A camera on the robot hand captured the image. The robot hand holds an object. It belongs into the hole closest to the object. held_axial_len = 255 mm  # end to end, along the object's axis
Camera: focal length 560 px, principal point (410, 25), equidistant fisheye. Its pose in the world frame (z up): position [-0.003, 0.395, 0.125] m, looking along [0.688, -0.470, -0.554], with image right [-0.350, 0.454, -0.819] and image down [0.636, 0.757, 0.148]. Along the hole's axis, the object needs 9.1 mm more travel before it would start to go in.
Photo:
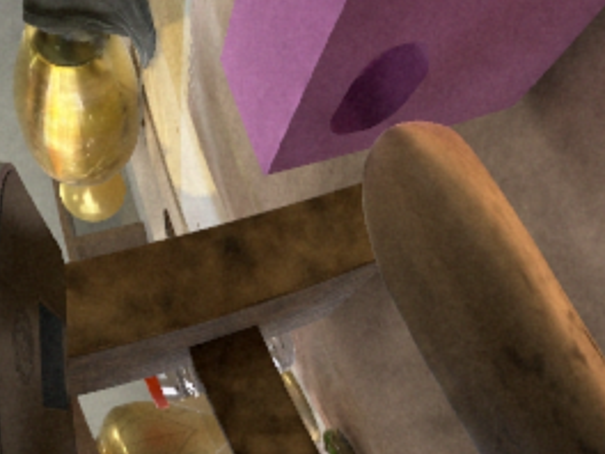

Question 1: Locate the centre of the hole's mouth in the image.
(382, 91)

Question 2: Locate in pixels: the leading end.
(388, 132)

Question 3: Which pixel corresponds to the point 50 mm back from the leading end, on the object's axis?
(519, 361)

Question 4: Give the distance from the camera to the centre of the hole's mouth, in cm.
11.5 cm

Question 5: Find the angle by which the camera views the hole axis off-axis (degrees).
67°

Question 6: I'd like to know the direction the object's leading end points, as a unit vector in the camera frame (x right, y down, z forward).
[-0.46, -0.75, 0.47]

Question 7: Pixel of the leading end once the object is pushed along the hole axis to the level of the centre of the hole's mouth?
(368, 94)

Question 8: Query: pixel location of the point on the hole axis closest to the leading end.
(402, 128)

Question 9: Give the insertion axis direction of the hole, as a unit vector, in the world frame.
[0.00, -1.00, 0.00]

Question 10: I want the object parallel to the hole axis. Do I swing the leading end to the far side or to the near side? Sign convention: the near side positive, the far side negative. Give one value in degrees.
0

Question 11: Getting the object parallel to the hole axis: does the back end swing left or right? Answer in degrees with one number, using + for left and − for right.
1

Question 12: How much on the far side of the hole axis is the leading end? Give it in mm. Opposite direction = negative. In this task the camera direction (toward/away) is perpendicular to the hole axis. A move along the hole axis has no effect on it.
-2

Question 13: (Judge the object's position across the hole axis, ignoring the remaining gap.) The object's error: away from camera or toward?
Toward the camera.

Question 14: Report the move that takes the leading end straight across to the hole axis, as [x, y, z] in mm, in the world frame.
[0.3, 0.0, -3.4]

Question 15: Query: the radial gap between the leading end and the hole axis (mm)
3 mm
